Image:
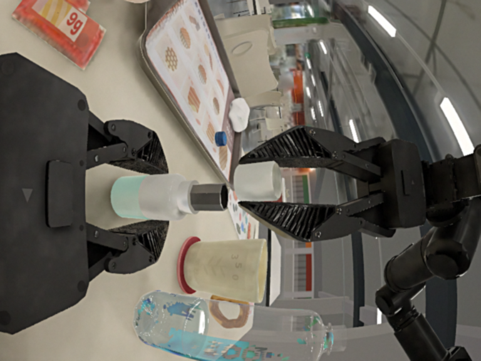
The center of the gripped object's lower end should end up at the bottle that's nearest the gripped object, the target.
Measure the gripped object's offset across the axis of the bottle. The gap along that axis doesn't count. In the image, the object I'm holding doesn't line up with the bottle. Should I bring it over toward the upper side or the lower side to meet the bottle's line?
lower
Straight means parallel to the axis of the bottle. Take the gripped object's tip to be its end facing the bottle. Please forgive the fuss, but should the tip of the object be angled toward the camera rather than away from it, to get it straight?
Yes
